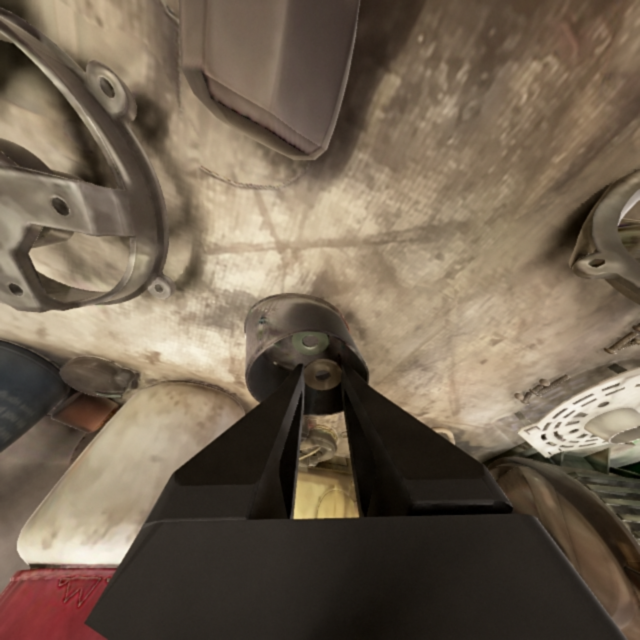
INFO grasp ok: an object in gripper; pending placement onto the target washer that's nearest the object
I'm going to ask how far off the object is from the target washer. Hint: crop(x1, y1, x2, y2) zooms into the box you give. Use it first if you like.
crop(270, 310, 370, 410)
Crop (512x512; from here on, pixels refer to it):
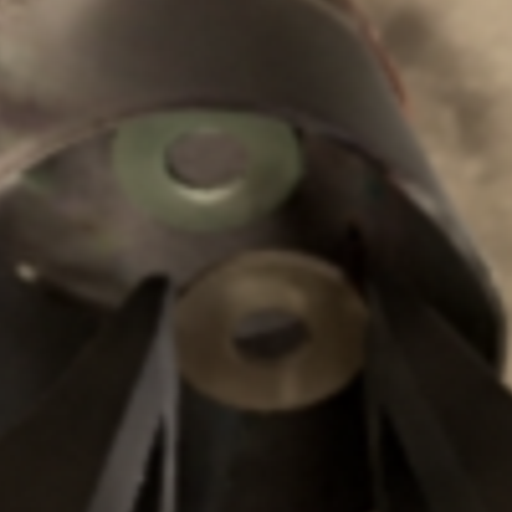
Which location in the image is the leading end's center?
x=269, y=327
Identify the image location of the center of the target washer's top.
x=208, y=162
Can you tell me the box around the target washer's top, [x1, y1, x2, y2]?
[112, 86, 304, 231]
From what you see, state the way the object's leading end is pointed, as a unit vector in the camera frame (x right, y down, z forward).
[-0.02, -0.49, 0.87]
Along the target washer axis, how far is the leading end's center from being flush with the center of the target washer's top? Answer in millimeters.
26.4 mm
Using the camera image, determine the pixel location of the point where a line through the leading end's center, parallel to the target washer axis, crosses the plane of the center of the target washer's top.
x=264, y=173
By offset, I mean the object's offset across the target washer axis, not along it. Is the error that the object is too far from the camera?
Yes
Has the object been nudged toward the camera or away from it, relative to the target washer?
Away from it
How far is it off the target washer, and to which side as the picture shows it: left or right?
7.7 mm to the right
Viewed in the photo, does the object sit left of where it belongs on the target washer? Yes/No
No
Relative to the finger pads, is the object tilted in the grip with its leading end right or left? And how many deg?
Hard to tell from this view: somewhere between 58° left and 11° right. I'd look again from closer, or from another side.
